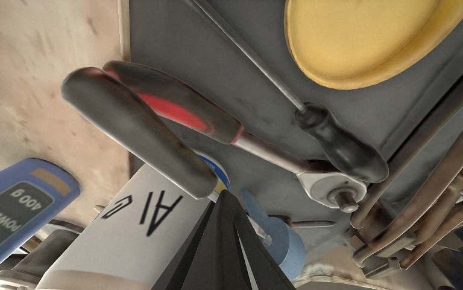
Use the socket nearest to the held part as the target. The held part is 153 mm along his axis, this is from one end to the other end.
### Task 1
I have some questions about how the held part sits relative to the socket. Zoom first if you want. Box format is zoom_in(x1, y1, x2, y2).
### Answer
zoom_in(230, 180, 330, 280)
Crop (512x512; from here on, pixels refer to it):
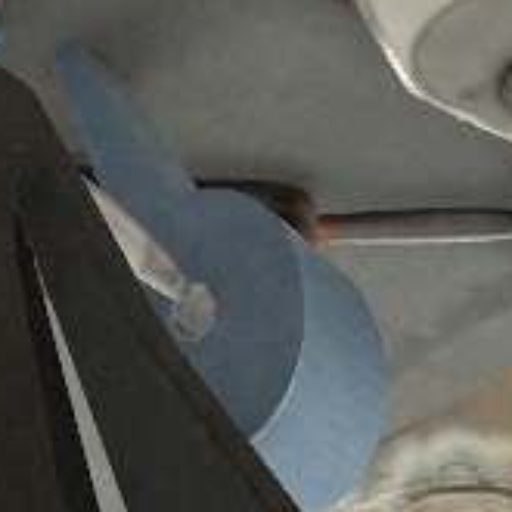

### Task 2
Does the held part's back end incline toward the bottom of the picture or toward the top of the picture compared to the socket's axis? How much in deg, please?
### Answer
up, 3°

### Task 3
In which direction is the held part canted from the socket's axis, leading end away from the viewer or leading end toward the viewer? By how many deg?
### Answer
0°
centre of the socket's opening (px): (191, 310)
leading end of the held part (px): (183, 290)
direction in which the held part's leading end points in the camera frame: [0.65, 0.69, 0.32]
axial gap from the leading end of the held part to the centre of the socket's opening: 4 mm
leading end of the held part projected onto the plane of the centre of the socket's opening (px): (197, 300)
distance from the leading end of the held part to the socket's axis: 2 mm
